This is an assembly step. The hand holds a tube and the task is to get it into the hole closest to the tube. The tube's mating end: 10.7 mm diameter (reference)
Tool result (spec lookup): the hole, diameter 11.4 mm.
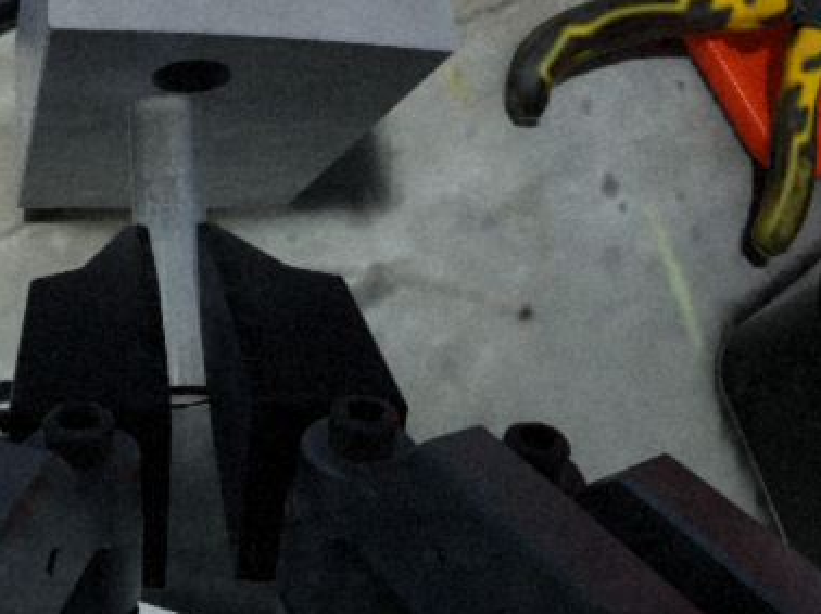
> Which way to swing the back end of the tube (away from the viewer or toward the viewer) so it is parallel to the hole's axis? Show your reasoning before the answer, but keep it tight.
If it were straight, the tube would be seen about 67° from end-on
It's seen about 61° from end-on
Its back end leans 67 - 61 = 6° toward the viewer, so its leading end points away from the viewer
So: away
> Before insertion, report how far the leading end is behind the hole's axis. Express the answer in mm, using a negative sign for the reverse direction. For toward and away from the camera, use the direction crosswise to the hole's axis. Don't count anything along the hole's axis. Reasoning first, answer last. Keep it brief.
Leading end at x=163, y=107, hole at x=191, y=77
Gap along the axis ≈ 1.1 mm
Pushed straight in, it lands at x=162, y=101
Its miss has a component of 22.0 px away from the viewer
Scale that way ≈ 2.74 px/mm
Offset = 22.0 / 2.74 = 8.0 mm
So: 8.0
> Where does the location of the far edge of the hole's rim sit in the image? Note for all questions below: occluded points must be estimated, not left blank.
x=192, y=93
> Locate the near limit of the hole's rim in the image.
x=191, y=59
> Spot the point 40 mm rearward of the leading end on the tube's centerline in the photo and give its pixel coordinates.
x=177, y=370
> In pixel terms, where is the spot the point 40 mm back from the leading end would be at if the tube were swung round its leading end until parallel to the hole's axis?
x=180, y=375
